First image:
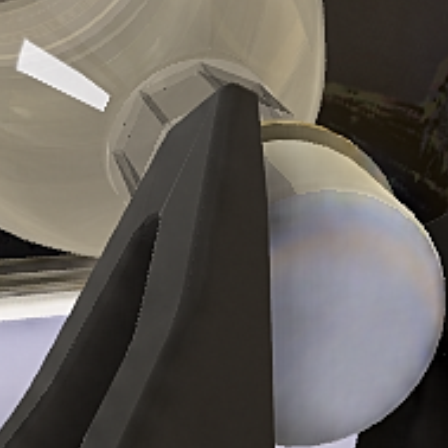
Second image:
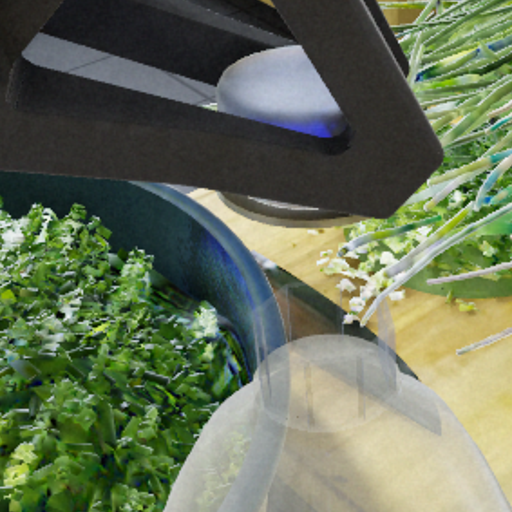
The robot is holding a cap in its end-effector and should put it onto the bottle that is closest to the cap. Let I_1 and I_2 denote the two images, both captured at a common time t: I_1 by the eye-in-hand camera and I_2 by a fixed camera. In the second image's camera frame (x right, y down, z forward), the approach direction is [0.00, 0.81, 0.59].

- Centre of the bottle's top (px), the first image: (227, 182)
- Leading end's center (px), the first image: (267, 254)
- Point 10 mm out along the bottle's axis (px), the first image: (250, 211)
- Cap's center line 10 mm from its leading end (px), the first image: (293, 290)
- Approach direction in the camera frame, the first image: [-0.27, -0.25, 0.93]
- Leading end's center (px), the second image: (314, 178)
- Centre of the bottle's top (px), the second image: (322, 319)
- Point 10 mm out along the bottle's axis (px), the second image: (320, 273)
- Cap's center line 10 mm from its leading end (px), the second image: (311, 124)
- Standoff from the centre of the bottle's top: 27 mm
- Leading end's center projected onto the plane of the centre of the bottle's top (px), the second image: (321, 305)
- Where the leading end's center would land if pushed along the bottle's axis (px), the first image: (202, 170)
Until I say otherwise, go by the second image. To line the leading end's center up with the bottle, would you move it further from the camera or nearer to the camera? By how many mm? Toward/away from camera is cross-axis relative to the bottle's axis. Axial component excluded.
4 mm nearer
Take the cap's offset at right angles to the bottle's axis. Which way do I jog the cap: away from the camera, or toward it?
toward
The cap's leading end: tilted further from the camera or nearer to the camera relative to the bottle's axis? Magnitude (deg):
4° nearer
